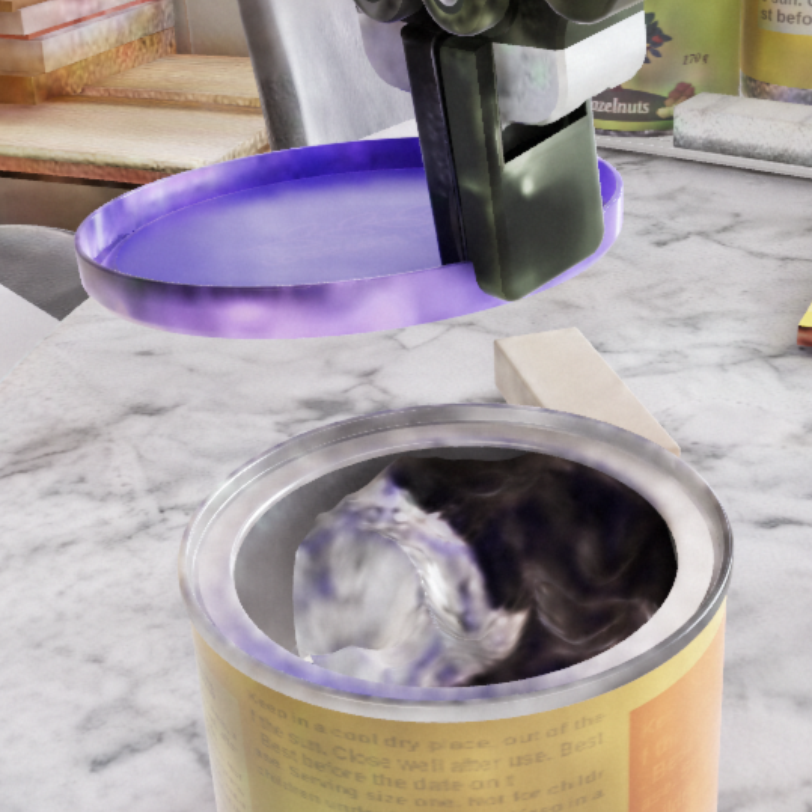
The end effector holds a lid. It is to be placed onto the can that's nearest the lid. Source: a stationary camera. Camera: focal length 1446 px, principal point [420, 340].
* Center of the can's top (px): [453, 526]
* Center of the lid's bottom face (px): [354, 249]
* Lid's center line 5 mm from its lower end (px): [350, 219]
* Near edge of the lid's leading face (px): [350, 338]
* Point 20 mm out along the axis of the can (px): [447, 413]
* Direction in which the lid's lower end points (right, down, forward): [0.10, 0.94, 0.34]
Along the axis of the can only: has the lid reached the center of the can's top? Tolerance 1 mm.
No
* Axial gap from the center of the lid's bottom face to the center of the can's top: 37.6 mm
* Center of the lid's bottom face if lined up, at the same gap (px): [441, 305]
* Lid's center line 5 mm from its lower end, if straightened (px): [352, 219]
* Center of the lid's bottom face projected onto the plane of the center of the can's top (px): [370, 453]
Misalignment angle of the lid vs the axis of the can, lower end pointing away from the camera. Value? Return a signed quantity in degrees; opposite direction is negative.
-5
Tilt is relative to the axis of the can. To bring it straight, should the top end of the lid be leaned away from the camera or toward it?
Lean it 5 degrees toward the camera.
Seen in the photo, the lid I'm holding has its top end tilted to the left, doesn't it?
Yes
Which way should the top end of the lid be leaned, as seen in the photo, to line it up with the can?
Right
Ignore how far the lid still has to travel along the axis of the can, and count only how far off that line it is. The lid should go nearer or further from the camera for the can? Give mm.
Nearer, 25.4 mm.
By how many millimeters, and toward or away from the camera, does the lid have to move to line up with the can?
25.4 mm toward the camera.
